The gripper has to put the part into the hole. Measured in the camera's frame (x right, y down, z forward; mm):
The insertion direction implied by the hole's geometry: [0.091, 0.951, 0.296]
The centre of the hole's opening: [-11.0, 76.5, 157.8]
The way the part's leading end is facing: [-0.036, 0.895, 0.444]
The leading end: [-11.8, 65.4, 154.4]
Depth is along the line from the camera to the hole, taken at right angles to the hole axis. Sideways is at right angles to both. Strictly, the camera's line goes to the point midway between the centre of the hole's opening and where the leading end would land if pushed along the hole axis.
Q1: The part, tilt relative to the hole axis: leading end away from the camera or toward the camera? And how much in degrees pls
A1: Away, 10 degrees
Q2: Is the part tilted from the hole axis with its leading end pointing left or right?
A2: Left
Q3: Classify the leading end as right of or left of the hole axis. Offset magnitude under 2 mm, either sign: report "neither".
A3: neither
